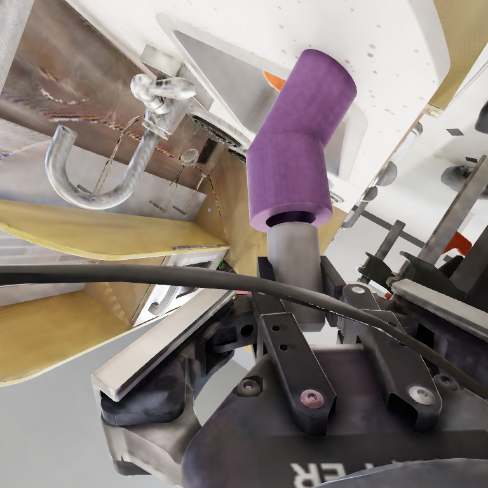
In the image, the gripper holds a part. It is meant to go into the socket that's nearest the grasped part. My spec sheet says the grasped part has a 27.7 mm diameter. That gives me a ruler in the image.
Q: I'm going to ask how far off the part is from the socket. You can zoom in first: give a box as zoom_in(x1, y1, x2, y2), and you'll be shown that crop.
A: zoom_in(150, 160, 350, 360)
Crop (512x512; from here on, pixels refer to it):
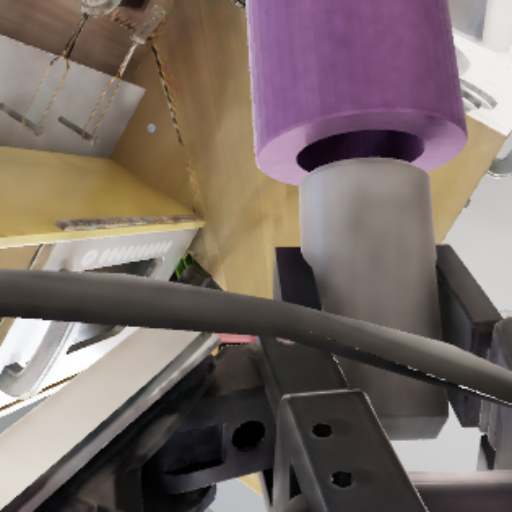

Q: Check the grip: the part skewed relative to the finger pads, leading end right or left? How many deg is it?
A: right, 0.1°

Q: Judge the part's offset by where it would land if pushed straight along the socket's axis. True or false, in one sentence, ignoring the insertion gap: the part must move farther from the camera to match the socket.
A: True, it must move farther from the camera.

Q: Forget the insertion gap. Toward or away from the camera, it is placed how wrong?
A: Too much toward the camera

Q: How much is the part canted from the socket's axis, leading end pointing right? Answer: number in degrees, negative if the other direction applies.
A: 2.4

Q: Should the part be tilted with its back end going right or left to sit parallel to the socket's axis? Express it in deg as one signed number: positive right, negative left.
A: 2.4

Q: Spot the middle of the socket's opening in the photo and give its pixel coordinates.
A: (360, 154)

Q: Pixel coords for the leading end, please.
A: (363, 175)

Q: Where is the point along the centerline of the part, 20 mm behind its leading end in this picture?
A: (368, 267)

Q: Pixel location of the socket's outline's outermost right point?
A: (425, 147)

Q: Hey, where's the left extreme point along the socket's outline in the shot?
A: (296, 162)

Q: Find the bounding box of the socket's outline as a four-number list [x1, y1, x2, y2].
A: [296, 129, 425, 176]

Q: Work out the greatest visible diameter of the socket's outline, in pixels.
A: 130 px

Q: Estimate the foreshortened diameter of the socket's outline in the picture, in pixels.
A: 45 px

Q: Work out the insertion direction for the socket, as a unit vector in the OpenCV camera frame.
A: [-0.05, -0.96, 0.29]

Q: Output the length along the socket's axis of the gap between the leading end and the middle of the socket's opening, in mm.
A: 7 mm

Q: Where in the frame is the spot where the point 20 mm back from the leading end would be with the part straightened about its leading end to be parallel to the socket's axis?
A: (372, 266)

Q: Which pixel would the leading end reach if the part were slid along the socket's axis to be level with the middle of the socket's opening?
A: (360, 146)

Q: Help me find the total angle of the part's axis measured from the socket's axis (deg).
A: 2.7°
